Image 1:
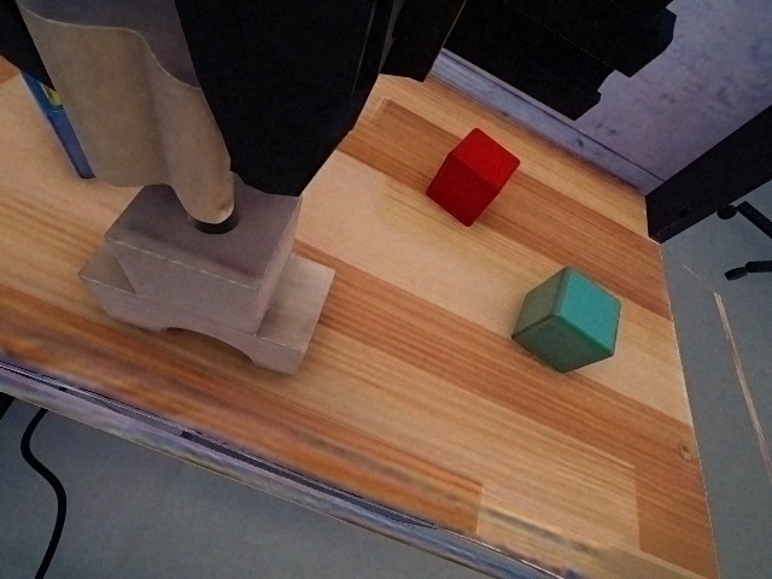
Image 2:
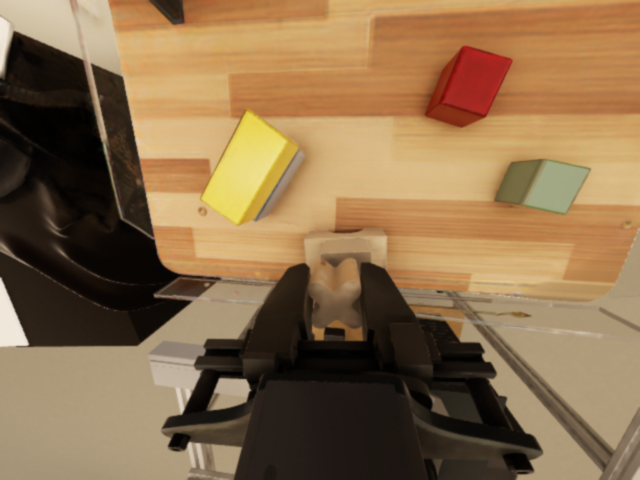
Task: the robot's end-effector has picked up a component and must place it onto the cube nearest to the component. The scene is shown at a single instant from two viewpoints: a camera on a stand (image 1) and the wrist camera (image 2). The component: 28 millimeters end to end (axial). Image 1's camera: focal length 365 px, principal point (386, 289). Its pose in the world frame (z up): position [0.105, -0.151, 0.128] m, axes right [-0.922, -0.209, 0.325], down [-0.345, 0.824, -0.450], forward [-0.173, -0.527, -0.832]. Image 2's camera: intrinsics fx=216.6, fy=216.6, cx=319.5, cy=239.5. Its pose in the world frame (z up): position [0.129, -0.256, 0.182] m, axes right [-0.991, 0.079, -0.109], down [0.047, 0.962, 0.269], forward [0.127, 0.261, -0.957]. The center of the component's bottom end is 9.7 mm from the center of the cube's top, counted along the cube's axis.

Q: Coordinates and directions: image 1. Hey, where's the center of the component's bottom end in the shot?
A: (187, 160)

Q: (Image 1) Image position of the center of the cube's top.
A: (215, 210)

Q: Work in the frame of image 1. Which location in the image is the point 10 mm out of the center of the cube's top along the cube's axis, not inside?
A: (212, 178)

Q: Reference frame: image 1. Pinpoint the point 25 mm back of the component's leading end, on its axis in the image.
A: (168, 27)

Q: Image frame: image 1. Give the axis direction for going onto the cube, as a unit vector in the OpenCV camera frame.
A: [-0.32, 0.45, 0.83]

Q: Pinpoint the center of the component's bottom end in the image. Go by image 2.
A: (336, 278)

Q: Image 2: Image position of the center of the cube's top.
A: (346, 274)

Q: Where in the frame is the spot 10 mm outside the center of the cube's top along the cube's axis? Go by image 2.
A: (346, 282)

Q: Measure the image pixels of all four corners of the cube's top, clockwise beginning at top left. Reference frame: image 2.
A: (320, 253), (371, 251), (372, 295), (323, 296)

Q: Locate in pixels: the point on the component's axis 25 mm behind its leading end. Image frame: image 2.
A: (335, 302)

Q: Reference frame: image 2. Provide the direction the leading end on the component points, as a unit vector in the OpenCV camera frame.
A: [0.09, -0.27, 0.96]

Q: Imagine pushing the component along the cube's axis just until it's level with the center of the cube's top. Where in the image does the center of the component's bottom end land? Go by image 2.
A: (336, 271)

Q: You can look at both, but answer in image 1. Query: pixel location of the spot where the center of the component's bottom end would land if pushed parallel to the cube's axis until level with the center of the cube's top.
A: (193, 193)

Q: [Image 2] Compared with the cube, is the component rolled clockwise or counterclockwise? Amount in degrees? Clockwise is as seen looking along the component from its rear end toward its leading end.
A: 0 deg

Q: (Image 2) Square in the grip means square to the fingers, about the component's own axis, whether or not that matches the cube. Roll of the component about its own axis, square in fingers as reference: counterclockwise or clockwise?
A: counterclockwise

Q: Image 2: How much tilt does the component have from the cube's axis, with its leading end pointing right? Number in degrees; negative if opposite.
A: -1

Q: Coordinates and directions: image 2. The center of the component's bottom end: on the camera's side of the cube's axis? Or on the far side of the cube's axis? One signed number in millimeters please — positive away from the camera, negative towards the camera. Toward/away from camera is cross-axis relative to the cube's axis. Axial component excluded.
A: -1.7

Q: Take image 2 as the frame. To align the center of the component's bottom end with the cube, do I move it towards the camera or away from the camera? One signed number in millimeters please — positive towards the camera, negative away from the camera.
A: -1.7

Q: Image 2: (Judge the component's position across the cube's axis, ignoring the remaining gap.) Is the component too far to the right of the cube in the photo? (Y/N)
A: N

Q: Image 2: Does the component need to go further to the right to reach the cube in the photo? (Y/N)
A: Y

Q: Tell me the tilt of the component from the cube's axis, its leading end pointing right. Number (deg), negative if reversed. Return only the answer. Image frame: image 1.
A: -1
